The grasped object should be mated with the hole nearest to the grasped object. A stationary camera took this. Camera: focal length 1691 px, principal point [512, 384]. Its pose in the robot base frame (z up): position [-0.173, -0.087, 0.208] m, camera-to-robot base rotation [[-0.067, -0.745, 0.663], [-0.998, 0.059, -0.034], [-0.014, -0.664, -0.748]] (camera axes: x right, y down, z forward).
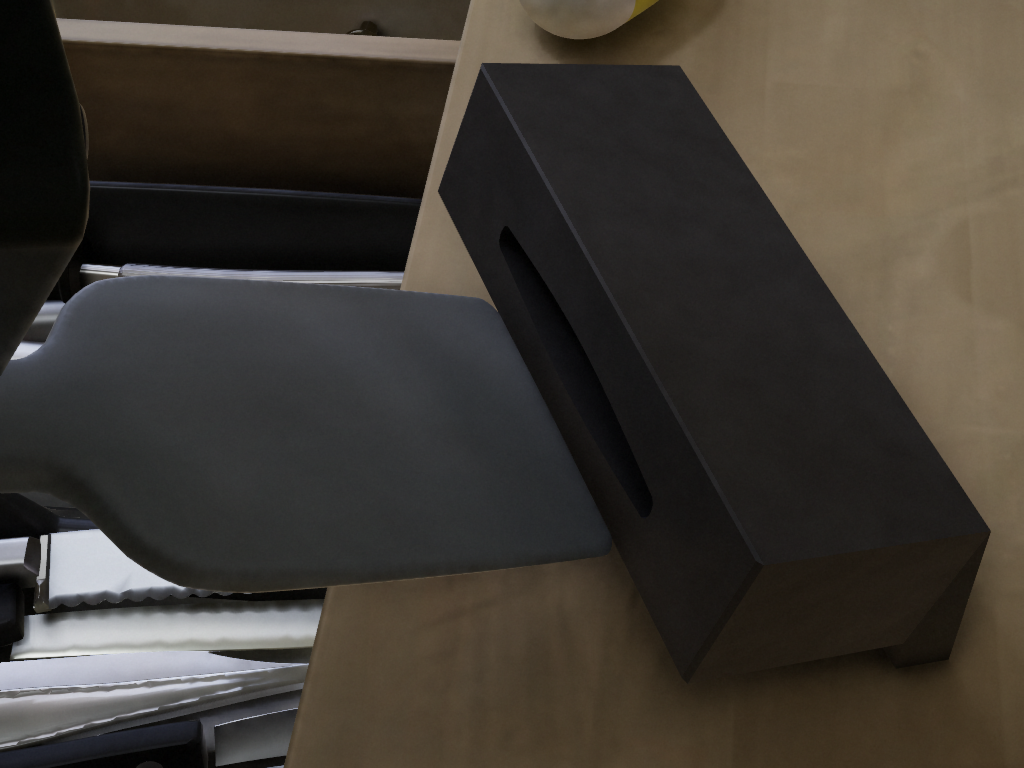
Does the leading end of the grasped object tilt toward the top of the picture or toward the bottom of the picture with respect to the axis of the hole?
down

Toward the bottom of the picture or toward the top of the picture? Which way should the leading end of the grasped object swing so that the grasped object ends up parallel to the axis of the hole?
up

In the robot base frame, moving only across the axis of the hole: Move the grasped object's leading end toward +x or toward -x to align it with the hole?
+x

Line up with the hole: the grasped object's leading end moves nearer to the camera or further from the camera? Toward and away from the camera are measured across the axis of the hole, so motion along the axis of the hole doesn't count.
nearer

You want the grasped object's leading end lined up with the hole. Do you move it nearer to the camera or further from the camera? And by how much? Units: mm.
2.7 mm nearer

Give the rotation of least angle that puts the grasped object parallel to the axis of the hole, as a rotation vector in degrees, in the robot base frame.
[-6, -2, -1]

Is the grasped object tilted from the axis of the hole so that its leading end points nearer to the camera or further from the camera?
further

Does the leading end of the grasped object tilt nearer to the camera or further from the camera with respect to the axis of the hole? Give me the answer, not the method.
further

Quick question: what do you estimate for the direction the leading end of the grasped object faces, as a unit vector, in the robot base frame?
[0.30, -0.87, -0.40]
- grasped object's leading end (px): [552, 417]
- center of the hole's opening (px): [571, 362]
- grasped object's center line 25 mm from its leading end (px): [412, 421]
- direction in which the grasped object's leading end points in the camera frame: [0.85, -0.01, 0.53]
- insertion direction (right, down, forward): [0.89, -0.07, 0.46]
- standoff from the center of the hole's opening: 2.7 mm
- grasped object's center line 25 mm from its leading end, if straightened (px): [407, 431]
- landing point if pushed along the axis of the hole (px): [567, 416]
